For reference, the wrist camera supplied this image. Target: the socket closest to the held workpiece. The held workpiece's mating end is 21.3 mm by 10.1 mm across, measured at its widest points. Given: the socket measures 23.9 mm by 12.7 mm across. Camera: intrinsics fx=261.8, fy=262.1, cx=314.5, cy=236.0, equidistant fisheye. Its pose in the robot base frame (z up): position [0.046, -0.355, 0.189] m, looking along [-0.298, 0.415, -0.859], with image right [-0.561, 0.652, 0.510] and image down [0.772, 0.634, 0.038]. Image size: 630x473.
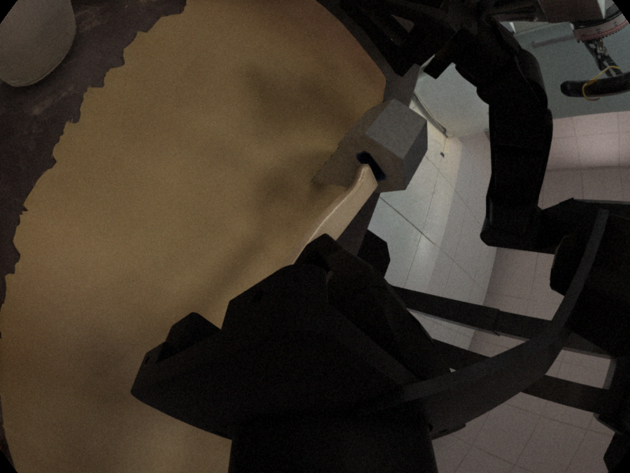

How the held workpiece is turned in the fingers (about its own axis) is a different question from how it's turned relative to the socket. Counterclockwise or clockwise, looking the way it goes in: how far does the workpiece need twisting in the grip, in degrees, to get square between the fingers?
counterclockwise, 15 degrees

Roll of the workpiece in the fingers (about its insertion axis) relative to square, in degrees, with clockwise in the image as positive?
15°

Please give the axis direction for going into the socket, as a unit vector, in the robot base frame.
[-1.00, 0.00, 0.00]

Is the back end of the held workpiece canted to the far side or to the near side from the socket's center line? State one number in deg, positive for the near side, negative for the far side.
-2

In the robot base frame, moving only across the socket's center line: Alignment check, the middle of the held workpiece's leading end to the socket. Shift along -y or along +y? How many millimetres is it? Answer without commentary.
-y, 1.8 mm

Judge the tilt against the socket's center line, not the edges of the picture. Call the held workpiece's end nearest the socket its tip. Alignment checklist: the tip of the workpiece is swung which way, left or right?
right

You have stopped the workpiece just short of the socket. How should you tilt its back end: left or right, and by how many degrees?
Right, 4°

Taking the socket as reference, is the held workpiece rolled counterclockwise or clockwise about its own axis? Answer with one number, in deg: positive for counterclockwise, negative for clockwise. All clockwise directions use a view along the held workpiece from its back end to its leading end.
-17

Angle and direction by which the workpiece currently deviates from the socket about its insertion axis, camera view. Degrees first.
17° clockwise

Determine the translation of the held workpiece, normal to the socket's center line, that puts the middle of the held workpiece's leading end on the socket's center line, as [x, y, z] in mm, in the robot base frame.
[0.0, -1.8, -1.0]
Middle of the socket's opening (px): (371, 166)
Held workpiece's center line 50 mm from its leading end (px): (325, 228)
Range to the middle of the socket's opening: 18.1 cm
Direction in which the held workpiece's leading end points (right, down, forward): [0.62, -0.75, 0.26]
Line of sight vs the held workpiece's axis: 57 degrees
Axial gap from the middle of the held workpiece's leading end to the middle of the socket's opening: 5.4 mm
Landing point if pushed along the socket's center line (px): (373, 168)
